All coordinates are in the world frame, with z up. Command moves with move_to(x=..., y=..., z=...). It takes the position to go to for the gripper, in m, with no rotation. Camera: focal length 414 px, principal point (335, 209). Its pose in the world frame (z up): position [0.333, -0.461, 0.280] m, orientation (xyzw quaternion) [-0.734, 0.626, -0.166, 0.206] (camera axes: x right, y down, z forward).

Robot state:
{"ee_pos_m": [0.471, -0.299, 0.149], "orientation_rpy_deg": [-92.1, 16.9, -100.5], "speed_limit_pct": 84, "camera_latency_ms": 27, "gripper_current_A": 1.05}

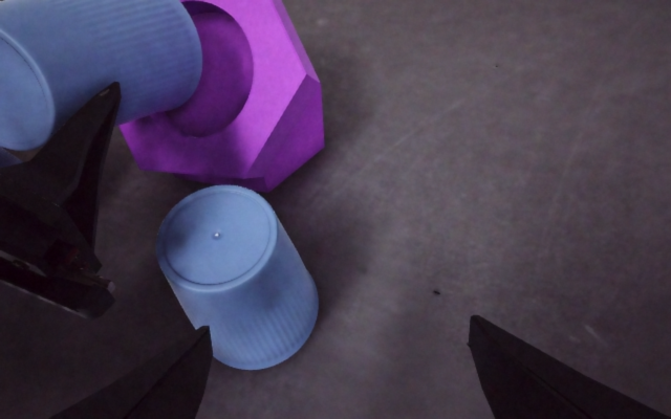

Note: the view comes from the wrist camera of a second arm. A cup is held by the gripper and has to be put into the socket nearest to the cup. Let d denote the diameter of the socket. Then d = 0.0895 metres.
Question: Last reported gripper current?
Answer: 1.05 A
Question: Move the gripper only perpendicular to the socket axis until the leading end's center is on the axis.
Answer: move_to(x=0.462, y=-0.324, z=0.145)
